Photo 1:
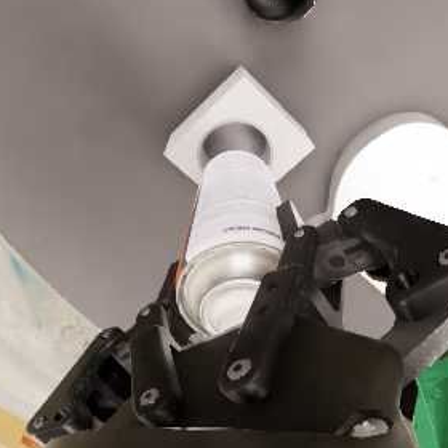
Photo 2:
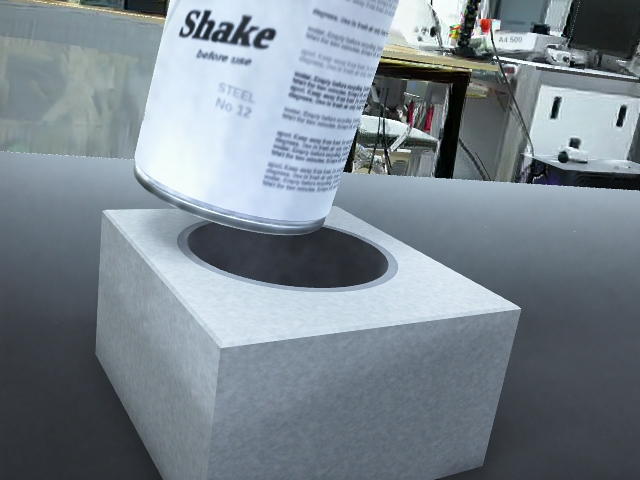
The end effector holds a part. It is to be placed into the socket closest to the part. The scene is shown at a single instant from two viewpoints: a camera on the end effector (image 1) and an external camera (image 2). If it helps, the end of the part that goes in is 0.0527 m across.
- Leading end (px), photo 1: (236,183)
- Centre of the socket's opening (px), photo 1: (235,155)
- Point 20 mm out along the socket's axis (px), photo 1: (236,167)
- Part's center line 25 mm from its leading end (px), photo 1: (237,195)
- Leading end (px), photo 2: (231,195)
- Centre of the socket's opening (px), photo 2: (289,248)
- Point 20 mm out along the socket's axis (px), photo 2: (298,175)
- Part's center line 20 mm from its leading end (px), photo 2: (251,123)
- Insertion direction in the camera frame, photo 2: [-0.14, 0.94, 0.30]
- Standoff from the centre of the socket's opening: 11.5 mm
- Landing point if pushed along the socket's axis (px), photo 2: (226,235)
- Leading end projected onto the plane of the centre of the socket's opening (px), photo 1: (235,176)

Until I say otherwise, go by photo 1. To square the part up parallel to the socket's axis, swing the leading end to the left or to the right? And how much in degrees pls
0°

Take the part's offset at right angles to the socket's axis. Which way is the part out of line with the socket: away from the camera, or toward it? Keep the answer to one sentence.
It is out of line away from the camera.

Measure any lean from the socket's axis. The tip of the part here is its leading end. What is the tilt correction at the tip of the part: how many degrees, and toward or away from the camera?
9° toward the camera

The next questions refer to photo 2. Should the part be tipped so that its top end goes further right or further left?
left

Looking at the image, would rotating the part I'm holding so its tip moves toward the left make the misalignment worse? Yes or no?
Yes
